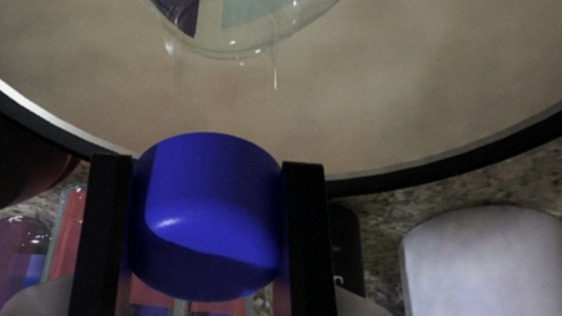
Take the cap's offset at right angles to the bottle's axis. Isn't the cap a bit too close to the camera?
Yes

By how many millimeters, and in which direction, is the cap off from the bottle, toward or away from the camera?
1.9 mm toward the camera

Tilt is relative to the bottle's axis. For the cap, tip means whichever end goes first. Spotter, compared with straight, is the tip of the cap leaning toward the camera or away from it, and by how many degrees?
Away from the camera, 8°

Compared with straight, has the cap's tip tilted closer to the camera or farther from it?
Farther from the camera.

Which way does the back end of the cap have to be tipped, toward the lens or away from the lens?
Away from the lens

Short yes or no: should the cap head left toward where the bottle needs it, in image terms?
No
